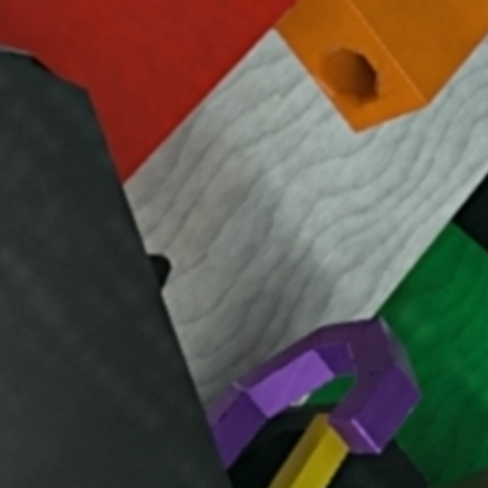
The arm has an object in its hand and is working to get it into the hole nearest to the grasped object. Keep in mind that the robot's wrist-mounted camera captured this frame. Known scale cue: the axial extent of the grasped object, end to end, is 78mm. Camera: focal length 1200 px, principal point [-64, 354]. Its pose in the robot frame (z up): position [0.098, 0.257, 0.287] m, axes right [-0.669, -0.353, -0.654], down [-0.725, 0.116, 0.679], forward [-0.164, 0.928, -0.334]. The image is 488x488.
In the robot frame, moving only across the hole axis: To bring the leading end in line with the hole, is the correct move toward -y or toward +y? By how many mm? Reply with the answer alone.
2 mm -y
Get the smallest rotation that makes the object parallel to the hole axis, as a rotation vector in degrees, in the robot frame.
[-3, -14, 0]
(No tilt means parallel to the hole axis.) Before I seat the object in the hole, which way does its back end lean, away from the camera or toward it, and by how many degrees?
Toward the camera, by 7 degrees.
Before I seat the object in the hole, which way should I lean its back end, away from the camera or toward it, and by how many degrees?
Away from the camera, by 7 degrees.
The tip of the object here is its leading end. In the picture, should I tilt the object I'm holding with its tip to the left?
Yes
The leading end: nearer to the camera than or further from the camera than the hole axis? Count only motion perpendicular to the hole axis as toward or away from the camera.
Further
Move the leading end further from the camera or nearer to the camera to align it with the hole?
Nearer
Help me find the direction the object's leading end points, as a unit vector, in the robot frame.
[-0.24, 0.06, -0.97]
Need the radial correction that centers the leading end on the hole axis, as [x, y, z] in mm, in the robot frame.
[-1.1, -2.1, 0.0]
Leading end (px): [165, 262]
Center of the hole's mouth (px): [346, 76]
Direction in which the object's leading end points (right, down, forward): [0.77, -0.48, 0.42]
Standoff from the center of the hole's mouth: 47 mm
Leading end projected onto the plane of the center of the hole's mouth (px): [334, 75]
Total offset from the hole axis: 2 mm
